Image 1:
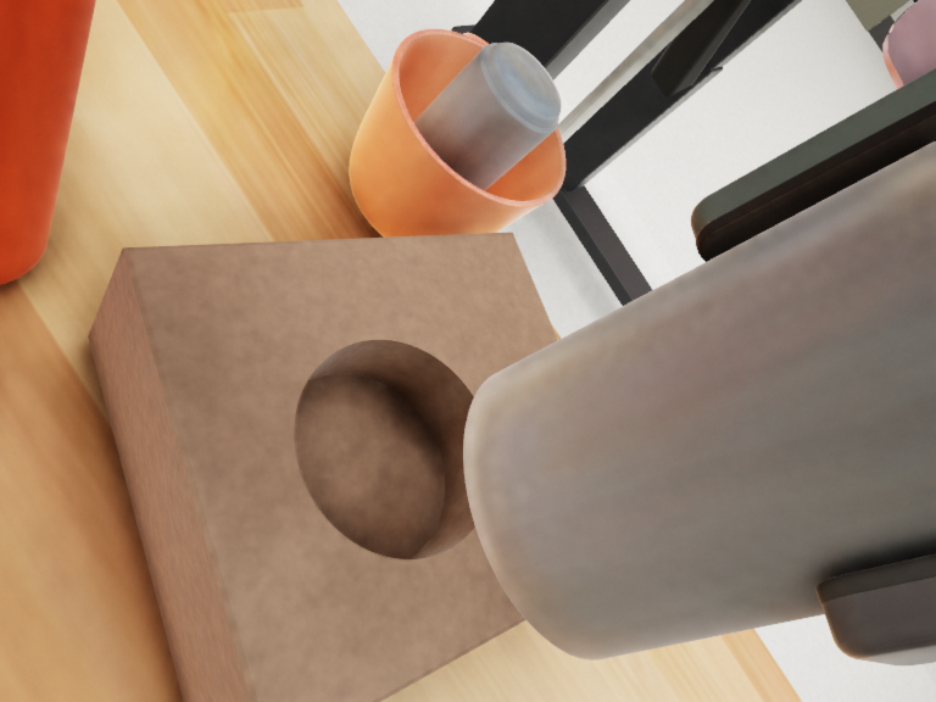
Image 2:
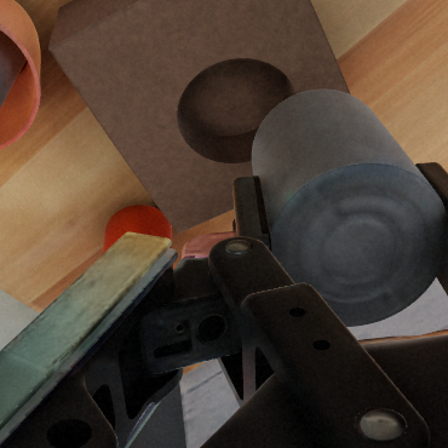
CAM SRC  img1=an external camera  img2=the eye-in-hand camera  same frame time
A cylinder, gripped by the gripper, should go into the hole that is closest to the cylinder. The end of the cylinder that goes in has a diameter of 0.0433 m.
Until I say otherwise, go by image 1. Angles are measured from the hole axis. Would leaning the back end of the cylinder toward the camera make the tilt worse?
No
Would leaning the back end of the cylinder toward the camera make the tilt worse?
No
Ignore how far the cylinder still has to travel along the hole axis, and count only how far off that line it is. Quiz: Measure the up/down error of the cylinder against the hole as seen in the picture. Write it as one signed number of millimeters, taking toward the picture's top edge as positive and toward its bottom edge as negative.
-20.5 mm
